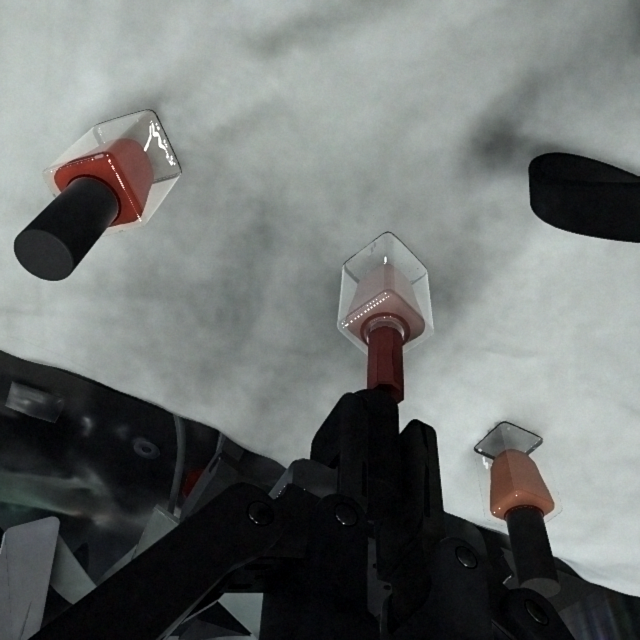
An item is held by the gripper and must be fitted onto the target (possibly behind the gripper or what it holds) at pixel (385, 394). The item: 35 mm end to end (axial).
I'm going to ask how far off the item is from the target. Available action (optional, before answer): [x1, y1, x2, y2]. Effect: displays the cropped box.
[230, 290, 470, 530]
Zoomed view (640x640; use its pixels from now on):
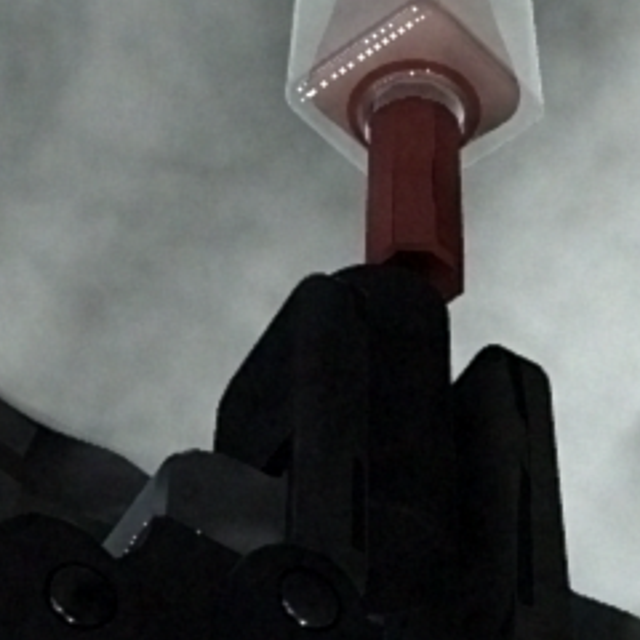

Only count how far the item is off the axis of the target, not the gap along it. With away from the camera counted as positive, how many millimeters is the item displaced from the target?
-3.2 mm

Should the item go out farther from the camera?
Yes

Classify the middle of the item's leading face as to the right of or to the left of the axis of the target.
Left

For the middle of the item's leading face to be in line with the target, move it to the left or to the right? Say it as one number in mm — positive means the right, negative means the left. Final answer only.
4.5

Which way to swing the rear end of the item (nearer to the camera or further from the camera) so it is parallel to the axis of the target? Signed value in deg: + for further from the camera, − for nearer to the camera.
4
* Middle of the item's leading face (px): (375, 317)
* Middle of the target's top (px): (414, 278)
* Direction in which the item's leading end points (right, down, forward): [0.09, -0.55, 0.83]
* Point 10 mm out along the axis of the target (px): (415, 339)
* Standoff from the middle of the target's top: 9.7 mm
